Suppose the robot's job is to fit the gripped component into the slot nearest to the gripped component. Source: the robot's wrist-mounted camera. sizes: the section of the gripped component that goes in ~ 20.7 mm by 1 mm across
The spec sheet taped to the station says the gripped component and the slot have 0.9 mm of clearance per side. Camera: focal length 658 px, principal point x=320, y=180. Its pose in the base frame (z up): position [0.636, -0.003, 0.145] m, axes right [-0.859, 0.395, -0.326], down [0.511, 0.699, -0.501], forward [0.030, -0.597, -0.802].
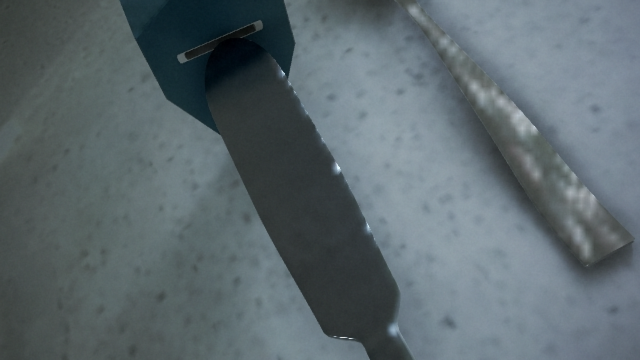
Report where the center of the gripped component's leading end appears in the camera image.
x=220, y=43
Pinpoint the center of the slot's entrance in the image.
x=220, y=41
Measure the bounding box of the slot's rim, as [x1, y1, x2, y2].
[183, 23, 256, 60]
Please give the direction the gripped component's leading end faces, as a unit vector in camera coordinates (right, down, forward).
[-0.41, -0.74, 0.54]
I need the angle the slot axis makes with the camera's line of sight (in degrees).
39°
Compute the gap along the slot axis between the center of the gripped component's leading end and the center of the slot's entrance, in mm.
1.0 mm
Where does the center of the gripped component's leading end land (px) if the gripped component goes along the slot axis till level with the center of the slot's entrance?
x=219, y=41
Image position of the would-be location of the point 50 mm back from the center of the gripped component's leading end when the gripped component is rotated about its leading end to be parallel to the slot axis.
x=282, y=160
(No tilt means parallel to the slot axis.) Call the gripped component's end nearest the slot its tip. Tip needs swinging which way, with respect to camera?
Away from the camera.
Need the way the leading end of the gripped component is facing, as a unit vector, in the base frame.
[-0.01, -1.00, 0.07]
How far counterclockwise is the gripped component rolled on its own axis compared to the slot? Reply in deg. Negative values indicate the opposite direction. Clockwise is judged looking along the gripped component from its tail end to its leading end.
17
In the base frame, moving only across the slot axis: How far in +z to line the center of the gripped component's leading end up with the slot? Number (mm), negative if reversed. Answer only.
-0.2
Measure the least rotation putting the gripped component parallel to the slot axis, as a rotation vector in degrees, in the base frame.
[4, 0, 1]
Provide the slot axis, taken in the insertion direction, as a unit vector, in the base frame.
[0.00, -1.00, 0.00]
